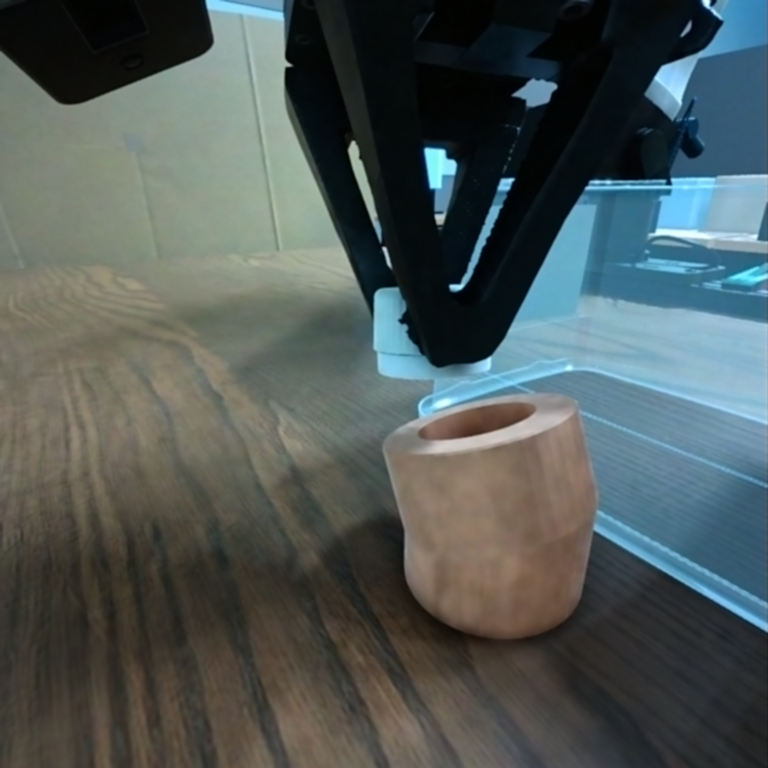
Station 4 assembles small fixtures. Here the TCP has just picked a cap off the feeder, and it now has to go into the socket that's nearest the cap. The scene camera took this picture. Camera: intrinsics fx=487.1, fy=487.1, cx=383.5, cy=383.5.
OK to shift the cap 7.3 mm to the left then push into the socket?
No. That move goes the wrong way. Swing the cap's tail end 13° to the left and 3° away from the viewer, pivoting on its leading end. Shift the cap 7.3 mm to the right. Then slide it straight in.
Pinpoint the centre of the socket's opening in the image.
(475, 420)
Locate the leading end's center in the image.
(433, 370)
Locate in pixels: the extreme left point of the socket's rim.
(417, 433)
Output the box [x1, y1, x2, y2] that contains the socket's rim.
[417, 402, 536, 440]
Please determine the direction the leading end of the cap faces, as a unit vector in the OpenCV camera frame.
[0.04, 0.98, 0.18]
